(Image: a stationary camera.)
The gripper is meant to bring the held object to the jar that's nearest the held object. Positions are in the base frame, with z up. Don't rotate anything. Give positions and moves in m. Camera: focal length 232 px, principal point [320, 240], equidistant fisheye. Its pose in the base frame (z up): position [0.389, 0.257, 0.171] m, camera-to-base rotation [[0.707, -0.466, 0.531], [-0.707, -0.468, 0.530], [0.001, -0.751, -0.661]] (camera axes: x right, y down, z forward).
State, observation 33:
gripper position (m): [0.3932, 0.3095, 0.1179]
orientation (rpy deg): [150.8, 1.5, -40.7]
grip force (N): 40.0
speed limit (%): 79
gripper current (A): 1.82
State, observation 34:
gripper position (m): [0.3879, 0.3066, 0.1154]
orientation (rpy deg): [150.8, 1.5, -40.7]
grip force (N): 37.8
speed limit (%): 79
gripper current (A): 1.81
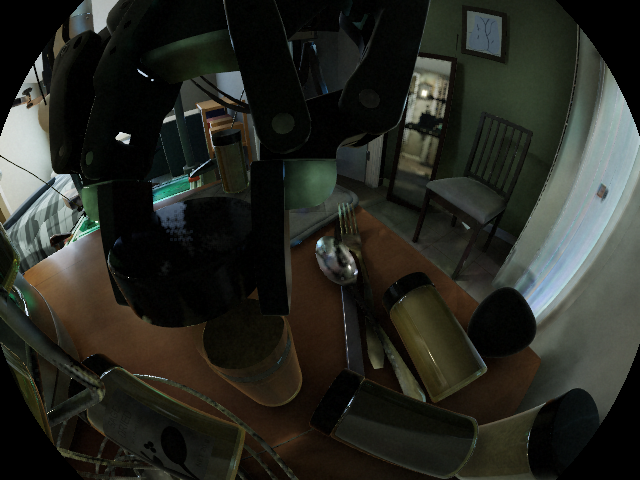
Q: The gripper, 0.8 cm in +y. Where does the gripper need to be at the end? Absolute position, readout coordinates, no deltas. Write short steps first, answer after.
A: Now at [0.3879, 0.3066, 0.1154]
Move by [0.0000, 0.0080, 0.0000]
x: 0.3879 + 0.0000 = 0.3879
y: 0.3066 + 0.0080 = 0.3146
z: 0.1154 + 0.0000 = 0.1154
=> [0.3879, 0.3146, 0.1154]
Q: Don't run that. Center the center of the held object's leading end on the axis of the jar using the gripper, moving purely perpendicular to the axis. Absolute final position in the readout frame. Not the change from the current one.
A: [0.3914, 0.3067, 0.1154]
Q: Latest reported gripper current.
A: 1.81 A
